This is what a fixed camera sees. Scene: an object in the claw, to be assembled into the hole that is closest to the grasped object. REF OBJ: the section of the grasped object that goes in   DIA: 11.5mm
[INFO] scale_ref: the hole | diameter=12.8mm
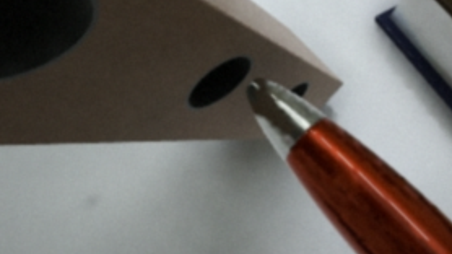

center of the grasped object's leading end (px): (253, 85)
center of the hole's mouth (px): (221, 82)
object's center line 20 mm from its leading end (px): (328, 159)
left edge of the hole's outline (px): (190, 106)
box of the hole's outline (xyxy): [188, 57, 250, 107]
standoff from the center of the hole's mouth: 5 mm
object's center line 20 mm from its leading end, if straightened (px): (326, 165)
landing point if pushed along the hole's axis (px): (237, 66)
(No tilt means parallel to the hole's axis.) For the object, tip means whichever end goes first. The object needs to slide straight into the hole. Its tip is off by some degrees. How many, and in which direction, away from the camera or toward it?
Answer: 5.5 degrees, away from the camera.
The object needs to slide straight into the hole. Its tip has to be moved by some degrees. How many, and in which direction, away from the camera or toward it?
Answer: 5.5 degrees, toward the camera.
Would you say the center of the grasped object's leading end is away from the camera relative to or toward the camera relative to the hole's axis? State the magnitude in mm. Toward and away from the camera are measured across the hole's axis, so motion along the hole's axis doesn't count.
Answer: toward, 1 mm
